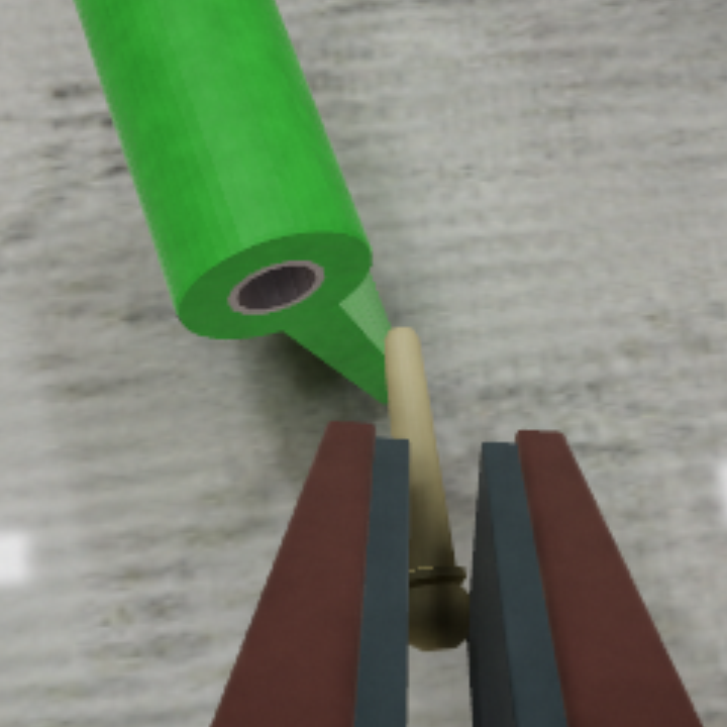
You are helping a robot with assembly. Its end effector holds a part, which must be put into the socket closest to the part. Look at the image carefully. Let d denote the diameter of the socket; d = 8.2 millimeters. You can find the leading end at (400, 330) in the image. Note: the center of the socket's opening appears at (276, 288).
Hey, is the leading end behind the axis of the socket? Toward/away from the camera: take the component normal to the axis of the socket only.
no

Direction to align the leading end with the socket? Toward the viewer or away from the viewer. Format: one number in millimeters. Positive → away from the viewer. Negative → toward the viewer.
3

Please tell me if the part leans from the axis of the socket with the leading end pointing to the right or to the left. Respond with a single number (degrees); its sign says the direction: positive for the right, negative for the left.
13

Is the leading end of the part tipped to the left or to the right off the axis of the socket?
right

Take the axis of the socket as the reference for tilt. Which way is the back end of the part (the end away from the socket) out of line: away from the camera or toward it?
Away from the camera

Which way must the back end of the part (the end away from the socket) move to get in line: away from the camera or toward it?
Toward it
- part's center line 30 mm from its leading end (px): (439, 650)
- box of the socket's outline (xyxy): [237, 265, 315, 309]
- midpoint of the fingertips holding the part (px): (439, 549)
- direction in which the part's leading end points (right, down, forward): [-0.12, -0.97, 0.23]
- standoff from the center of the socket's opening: 10 mm
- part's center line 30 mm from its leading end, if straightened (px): (514, 626)
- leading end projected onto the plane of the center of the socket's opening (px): (364, 238)
